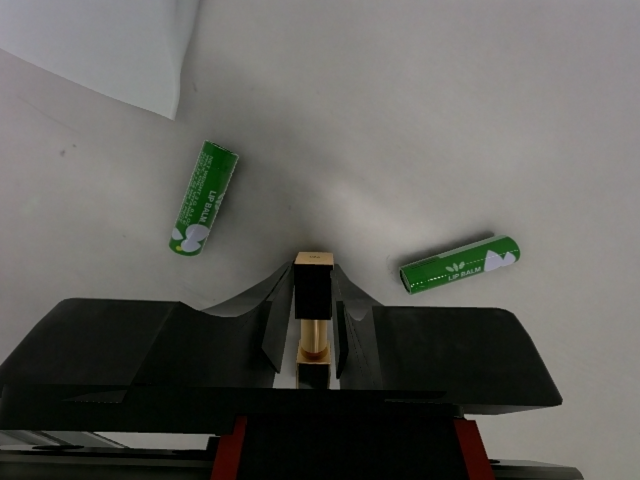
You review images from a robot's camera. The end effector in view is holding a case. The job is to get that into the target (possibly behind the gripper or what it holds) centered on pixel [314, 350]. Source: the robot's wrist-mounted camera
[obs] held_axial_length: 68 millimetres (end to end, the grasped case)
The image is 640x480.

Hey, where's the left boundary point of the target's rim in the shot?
(300, 349)

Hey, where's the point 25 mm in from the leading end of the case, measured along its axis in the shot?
(314, 318)

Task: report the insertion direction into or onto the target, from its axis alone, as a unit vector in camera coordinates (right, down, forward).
[-0.03, 0.97, 0.23]

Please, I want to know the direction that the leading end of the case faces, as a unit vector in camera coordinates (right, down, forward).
[-0.02, 0.97, 0.25]

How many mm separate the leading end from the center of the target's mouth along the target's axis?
1.1 mm

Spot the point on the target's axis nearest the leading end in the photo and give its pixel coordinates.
(314, 348)

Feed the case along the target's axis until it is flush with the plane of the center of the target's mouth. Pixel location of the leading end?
(313, 351)

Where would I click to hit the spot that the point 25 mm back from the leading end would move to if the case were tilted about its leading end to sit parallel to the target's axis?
(314, 318)

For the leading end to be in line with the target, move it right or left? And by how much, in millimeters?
0.2 mm right

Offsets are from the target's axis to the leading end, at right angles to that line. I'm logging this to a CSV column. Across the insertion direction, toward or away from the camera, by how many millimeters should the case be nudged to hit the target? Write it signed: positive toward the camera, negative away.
-1.6

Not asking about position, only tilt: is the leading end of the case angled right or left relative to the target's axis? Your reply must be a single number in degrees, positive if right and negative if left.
1

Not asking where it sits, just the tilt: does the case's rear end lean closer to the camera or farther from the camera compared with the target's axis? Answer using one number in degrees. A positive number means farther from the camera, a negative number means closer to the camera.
-1
